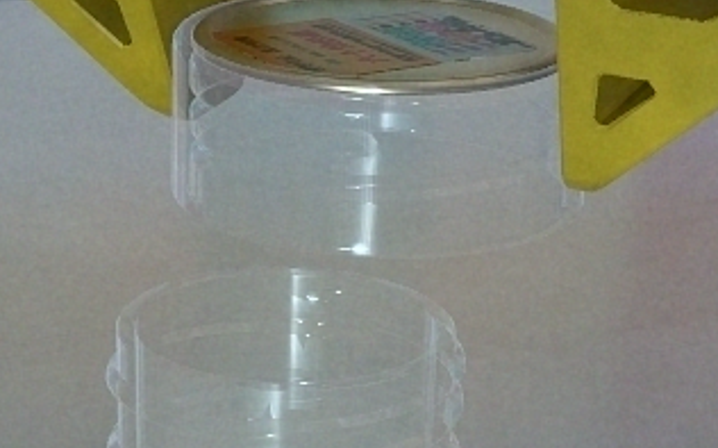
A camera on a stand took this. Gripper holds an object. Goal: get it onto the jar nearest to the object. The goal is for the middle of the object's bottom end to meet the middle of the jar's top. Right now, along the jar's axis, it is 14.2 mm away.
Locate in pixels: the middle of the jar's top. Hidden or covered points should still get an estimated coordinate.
[286, 322]
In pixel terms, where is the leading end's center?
[377, 190]
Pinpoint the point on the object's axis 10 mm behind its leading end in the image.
[381, 87]
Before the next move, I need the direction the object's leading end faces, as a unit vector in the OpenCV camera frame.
[-0.03, 0.91, 0.41]
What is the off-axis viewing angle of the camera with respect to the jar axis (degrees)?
69
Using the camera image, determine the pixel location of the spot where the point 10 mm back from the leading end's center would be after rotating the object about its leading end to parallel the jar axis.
[381, 86]
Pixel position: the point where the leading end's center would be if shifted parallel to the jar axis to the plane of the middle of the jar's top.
[372, 330]
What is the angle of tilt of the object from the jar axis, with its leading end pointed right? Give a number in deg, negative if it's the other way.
0
